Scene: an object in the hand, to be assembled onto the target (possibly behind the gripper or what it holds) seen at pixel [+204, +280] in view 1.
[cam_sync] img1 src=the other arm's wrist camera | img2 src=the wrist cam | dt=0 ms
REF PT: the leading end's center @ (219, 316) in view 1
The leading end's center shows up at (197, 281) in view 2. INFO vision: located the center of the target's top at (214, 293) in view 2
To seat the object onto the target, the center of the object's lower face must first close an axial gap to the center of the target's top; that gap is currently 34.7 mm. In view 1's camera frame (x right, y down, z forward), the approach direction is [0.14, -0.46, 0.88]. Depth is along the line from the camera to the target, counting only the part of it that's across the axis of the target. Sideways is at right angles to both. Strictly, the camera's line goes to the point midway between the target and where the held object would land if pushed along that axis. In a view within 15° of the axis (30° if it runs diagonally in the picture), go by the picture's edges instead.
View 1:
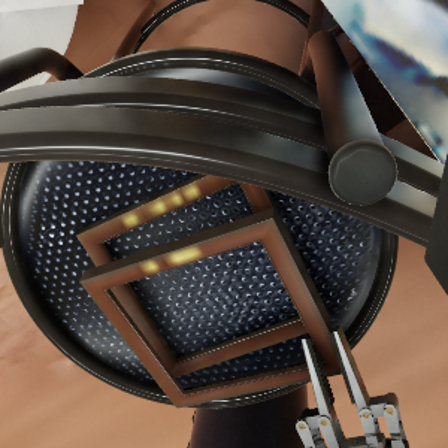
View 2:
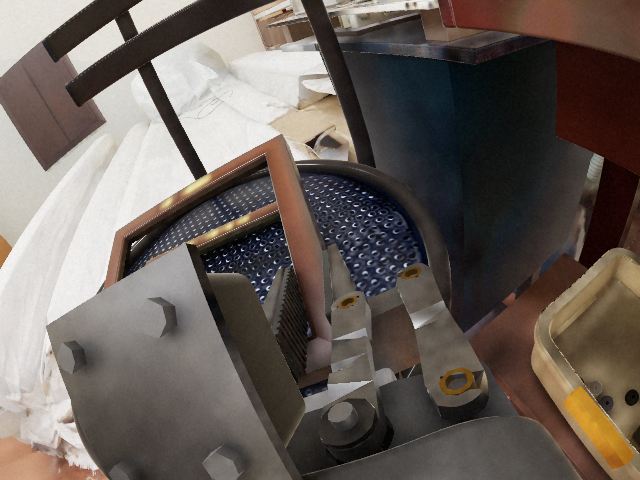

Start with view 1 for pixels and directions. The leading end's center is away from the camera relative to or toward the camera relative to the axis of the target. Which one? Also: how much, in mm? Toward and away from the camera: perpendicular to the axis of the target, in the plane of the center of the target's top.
Away, 13.5 mm
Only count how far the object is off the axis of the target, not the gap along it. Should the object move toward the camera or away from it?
toward
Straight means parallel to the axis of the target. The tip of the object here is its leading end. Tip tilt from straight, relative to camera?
11° toward the camera.
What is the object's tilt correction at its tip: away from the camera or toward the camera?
The tip needs 11° away from the camera.
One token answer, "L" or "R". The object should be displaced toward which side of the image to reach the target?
L
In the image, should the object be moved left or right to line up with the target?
Left
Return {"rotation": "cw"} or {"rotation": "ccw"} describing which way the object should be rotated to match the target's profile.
{"rotation": "ccw"}
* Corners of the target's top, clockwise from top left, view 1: (75, 235), (249, 155), (332, 325), (168, 380)
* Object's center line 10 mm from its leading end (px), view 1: (217, 324)
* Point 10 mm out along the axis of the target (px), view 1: (203, 286)
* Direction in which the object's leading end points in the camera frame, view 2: [0.36, 0.56, 0.75]
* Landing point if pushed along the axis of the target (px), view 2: (223, 311)
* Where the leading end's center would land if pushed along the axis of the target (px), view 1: (222, 296)
